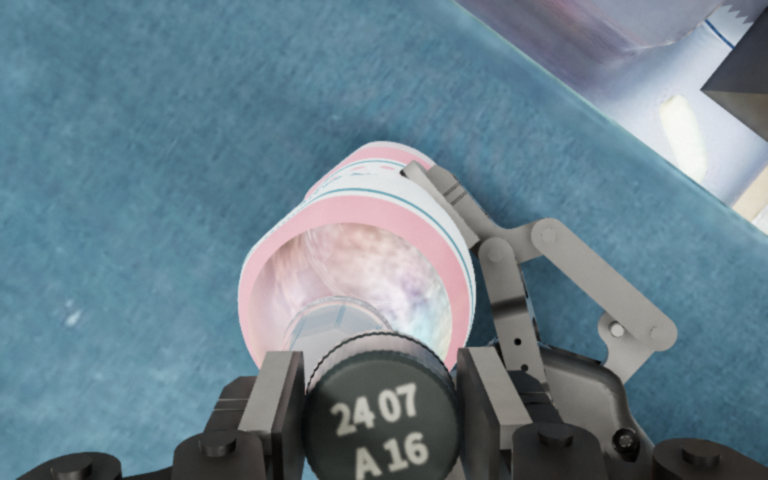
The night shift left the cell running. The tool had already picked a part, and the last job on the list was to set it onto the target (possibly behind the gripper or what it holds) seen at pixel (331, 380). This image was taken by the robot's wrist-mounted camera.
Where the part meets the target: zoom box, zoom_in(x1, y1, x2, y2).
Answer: zoom_in(210, 140, 550, 480)
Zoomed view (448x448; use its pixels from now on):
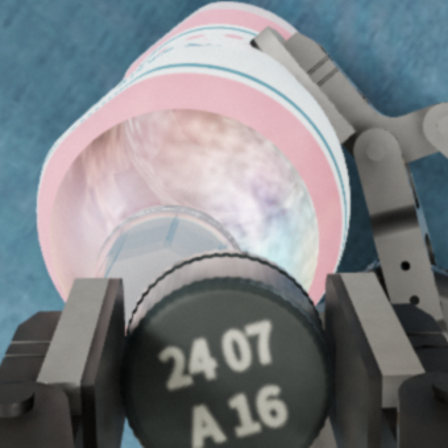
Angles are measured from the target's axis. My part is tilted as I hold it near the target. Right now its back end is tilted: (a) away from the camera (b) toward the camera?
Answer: b
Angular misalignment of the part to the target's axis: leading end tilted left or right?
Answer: Left
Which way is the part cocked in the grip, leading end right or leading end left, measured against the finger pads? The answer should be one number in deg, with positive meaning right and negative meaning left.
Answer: 0
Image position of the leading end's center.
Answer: (224, 346)
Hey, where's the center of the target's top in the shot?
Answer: (160, 316)
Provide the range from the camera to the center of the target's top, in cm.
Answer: 16.7 cm
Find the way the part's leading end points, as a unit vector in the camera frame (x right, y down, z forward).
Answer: [-0.02, -0.08, 1.00]
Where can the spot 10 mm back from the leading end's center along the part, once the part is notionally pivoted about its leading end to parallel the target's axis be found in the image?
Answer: (221, 375)
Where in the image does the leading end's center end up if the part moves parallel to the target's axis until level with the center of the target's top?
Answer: (226, 334)
